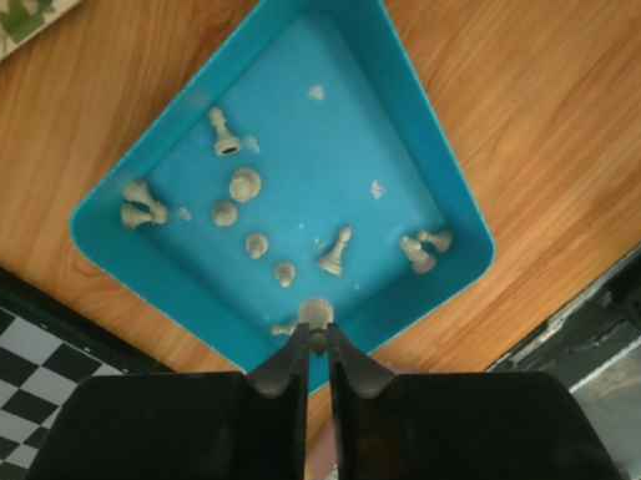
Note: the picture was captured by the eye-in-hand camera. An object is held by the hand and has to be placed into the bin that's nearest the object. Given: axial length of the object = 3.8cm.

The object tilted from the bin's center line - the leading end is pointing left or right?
right

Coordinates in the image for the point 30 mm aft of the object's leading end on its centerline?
(318, 345)

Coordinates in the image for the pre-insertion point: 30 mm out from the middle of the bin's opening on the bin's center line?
(313, 269)

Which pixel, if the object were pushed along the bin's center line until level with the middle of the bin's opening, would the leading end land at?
(312, 297)

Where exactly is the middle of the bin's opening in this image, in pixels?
(307, 249)

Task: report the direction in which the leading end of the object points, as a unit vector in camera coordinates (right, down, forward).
[-0.06, -0.50, 0.86]

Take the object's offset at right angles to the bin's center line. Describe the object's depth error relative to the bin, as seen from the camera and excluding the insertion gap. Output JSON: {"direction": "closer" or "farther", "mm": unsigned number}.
{"direction": "farther", "mm": 31.2}

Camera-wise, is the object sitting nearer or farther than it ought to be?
farther

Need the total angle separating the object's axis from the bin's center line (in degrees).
4°
